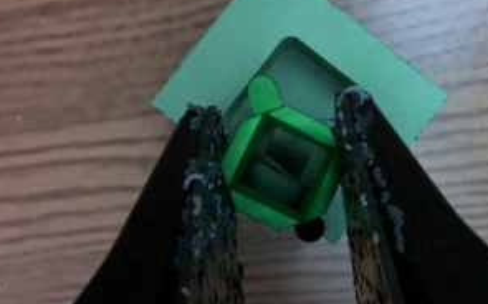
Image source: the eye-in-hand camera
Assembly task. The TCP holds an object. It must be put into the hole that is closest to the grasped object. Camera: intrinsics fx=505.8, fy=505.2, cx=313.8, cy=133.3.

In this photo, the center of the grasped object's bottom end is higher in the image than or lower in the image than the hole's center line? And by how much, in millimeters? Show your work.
Bottom at (288, 152), hole at (299, 112)
Gap along the axis ≈ 2.2 mm
Pushed straight in, it lands at (288, 152)
Its miss has a component of 40.1 px down in the image
Scale that way ≈ 4.03 px/mm
Offset = 40.1 / 4.03 = 10.0 mm
=> 10.0 mm lower
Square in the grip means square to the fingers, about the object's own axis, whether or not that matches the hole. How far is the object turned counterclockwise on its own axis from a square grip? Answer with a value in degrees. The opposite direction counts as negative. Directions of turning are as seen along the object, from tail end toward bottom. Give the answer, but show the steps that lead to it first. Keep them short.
Across its bottom, its midline runs from (240, 129) to (335, 175)
Square in the fingers, that would run from (235, 158) to (340, 146)
So it's rolled about 32° clockwise
=> -32
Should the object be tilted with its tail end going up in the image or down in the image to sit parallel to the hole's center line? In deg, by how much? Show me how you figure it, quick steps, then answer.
Bottom at (288, 152)
30 mm back along its center line: (285, 160)
If it were straight, that would be at (286, 157)
The difference has a component of 3.8 px down in the image
At about 5.42 px/mm, that's 3.8 / 5.42 = 0.7 mm
Its tail end leans asin(0.7 / 30) = 1° that way, so its bottom points up in the image
=> 1° up
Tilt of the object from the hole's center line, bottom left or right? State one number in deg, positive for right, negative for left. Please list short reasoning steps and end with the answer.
Bottom at (288, 152)
30 mm back along its center line: (285, 160)
If it were straight, that would be at (286, 157)
The difference has a component of 1.5 px left
At about 5.44 px/mm, that's 1.5 / 5.44 = 0.3 mm
Its tail end leans asin(0.3 / 30) = 1° that way, so its bottom points right
=> 1
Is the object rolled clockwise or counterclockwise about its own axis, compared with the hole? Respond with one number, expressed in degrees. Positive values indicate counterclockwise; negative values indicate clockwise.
12
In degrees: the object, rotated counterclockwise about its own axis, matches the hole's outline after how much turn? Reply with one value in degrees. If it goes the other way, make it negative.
-12
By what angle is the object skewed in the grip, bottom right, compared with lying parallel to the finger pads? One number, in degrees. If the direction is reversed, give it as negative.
0
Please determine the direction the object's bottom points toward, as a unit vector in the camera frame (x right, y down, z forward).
[-0.03, -0.01, 1.00]
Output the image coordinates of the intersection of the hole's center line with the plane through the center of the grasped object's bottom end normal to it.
(299, 111)
